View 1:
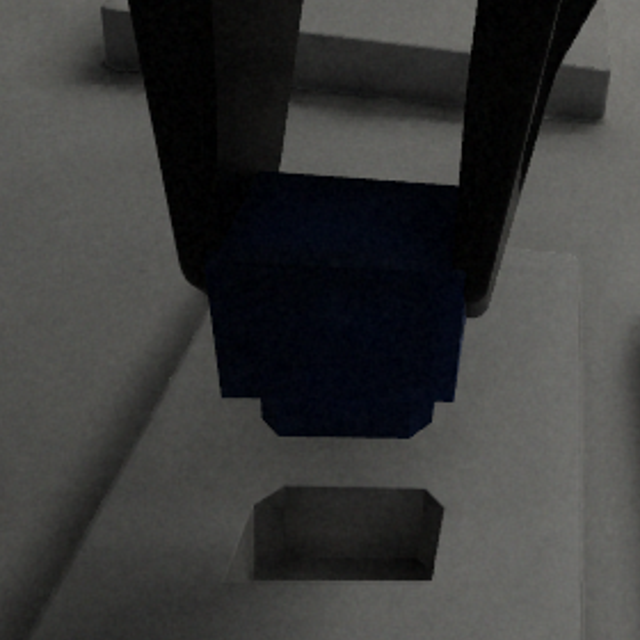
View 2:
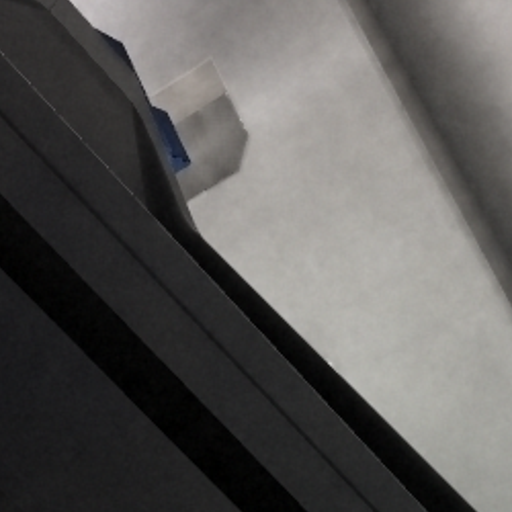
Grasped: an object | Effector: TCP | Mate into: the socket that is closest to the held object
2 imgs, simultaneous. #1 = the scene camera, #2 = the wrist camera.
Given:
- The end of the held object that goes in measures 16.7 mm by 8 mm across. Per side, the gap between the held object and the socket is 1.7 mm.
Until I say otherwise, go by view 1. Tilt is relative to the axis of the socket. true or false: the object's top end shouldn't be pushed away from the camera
false
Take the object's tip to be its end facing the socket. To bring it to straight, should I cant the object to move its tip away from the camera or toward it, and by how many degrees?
Tip toward the camera, 6°
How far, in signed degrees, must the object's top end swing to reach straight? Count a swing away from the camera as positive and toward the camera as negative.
+6°
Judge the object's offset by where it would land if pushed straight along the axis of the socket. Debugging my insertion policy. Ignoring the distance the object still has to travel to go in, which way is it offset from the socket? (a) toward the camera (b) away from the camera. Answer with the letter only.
b
